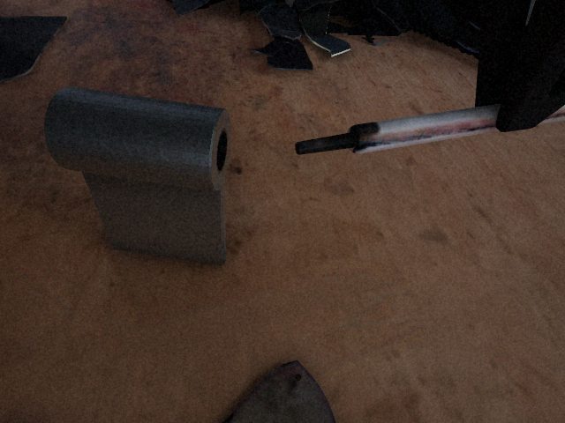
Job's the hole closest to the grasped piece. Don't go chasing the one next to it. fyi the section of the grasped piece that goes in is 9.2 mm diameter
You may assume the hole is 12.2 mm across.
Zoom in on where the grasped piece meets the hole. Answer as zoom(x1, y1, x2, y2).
zoom(190, 10, 430, 250)
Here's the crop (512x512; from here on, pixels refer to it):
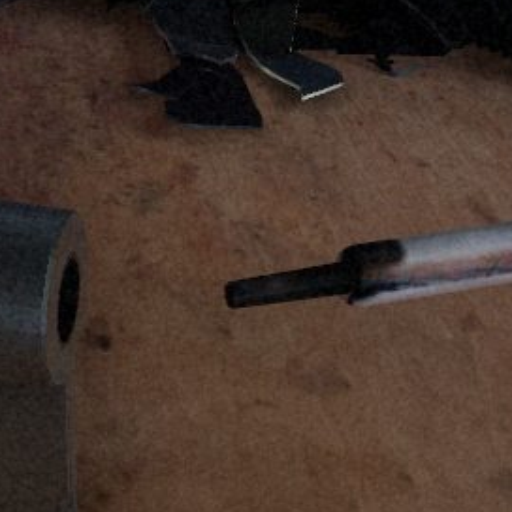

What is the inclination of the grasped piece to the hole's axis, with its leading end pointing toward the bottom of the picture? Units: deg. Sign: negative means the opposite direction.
+16

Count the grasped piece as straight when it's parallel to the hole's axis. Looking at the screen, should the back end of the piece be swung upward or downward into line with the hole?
downward

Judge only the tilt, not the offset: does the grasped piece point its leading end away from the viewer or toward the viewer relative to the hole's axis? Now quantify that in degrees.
Toward, 16 degrees

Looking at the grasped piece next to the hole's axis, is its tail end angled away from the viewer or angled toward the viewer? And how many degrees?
Away, 16 degrees

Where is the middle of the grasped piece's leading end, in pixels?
[226, 296]

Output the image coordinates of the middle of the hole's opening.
[69, 300]

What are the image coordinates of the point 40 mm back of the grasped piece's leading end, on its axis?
[473, 257]

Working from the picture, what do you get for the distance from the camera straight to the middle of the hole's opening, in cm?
10.5 cm

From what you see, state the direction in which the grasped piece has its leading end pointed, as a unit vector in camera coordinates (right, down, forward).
[-0.96, 0.19, -0.20]

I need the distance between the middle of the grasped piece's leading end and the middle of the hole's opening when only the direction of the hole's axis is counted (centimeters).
2.2 cm

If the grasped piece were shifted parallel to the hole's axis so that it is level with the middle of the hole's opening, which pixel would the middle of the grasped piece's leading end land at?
[72, 273]

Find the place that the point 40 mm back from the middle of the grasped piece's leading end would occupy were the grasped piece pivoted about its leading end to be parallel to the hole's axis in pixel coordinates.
[505, 336]

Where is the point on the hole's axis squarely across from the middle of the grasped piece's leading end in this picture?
[222, 322]

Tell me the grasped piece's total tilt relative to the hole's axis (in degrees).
23 degrees
